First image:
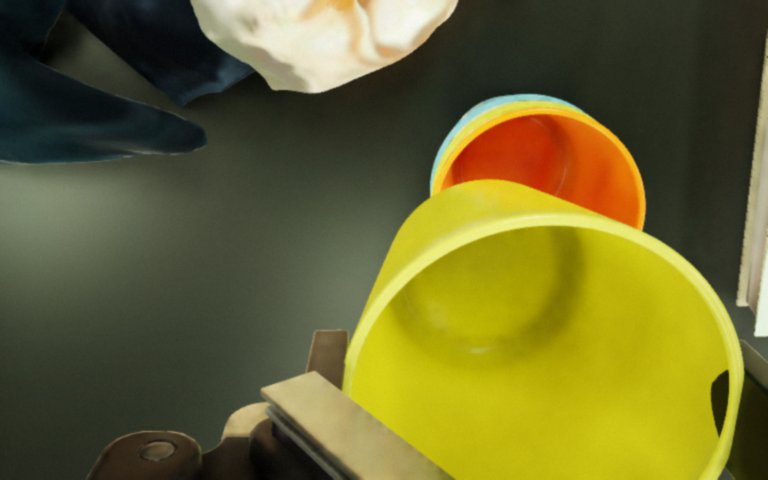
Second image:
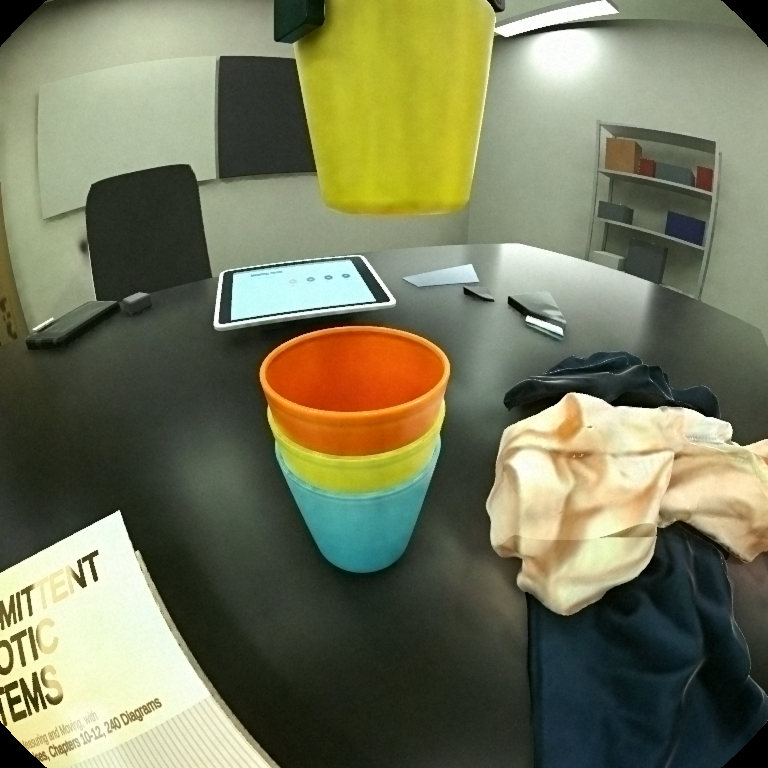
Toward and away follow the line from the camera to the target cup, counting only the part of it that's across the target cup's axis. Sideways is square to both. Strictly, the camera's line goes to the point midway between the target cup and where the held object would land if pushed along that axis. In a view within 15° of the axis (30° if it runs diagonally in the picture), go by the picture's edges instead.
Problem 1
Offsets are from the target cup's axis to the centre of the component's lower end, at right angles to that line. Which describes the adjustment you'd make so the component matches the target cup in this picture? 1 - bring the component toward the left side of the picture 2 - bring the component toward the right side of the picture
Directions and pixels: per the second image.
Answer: 1
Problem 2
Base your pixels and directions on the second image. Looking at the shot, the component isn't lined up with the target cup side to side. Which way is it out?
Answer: Right
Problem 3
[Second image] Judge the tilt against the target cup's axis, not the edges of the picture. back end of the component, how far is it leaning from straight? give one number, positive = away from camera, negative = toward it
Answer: -3°
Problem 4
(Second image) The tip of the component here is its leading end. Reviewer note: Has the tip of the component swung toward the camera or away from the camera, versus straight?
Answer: The tip has swung 3° away from the camera.
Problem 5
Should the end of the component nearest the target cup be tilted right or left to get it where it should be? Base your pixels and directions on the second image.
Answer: left
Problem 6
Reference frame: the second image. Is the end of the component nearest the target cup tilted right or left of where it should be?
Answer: right
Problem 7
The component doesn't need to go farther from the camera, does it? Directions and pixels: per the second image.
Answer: No, it doesn't.
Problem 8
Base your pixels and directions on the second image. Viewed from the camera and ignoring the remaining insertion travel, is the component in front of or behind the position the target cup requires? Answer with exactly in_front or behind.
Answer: behind
